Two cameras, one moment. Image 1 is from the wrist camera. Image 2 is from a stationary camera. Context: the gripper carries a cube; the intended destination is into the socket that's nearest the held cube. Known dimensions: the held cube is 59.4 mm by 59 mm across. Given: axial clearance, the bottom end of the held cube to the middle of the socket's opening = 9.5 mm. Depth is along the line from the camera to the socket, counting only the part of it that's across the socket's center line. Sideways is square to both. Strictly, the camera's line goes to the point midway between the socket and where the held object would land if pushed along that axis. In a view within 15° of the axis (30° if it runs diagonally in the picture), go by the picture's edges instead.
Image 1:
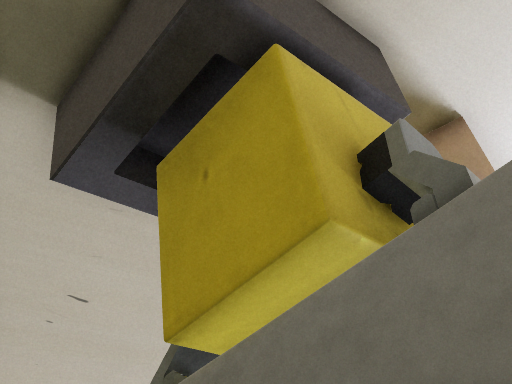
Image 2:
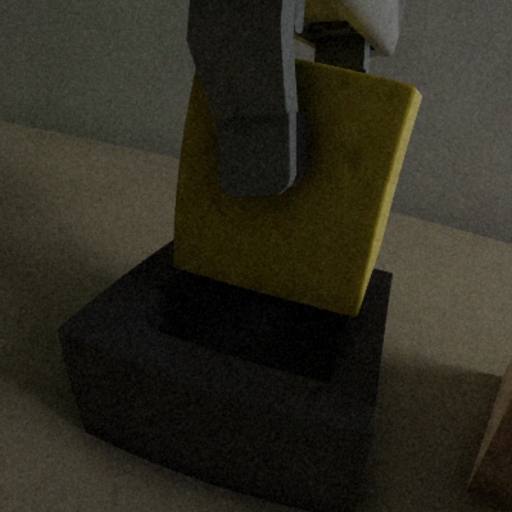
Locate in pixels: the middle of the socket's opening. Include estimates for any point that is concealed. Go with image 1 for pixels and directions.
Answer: (233, 152)

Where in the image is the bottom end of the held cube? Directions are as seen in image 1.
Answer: (279, 147)

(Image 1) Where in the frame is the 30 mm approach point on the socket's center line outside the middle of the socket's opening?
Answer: (245, 218)

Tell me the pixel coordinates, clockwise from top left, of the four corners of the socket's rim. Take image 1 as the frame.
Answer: (216, 52), (351, 132), (245, 223), (112, 173)

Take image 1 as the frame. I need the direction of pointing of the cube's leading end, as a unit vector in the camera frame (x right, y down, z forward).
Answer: [-0.15, -0.75, 0.65]

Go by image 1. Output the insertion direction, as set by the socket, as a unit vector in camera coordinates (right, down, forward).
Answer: [-0.16, -0.76, 0.63]

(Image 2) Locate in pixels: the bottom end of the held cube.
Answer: (288, 256)

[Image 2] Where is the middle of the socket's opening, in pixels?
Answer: (256, 298)

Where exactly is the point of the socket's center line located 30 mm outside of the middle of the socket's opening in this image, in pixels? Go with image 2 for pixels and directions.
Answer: (267, 209)

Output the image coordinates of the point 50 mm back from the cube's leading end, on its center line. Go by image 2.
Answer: (317, 110)

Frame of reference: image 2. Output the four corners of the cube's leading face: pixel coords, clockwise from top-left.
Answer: (172, 268), (247, 215), (380, 248), (357, 319)

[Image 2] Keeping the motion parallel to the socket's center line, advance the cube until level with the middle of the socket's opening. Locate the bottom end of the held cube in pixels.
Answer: (285, 281)

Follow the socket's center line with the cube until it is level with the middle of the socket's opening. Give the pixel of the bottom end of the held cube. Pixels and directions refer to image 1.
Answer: (274, 128)

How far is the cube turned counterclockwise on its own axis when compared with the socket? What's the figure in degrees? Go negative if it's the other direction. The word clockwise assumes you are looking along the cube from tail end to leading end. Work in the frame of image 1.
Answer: -1

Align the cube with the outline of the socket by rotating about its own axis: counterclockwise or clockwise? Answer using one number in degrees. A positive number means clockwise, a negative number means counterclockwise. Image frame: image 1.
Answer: -1

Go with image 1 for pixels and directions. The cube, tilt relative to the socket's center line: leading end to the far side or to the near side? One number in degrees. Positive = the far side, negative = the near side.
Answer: 1

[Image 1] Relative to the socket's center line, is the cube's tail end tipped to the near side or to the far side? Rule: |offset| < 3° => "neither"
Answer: neither

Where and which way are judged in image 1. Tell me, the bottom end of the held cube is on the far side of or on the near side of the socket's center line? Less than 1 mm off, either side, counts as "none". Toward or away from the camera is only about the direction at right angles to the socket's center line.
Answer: near side

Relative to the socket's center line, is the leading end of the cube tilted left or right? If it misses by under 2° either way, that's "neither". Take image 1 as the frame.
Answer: neither

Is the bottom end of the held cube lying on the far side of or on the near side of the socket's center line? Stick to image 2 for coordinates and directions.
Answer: far side

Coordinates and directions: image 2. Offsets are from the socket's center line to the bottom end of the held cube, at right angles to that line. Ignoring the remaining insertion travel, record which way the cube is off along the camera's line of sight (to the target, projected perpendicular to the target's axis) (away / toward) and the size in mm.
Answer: Away, 14.9 mm
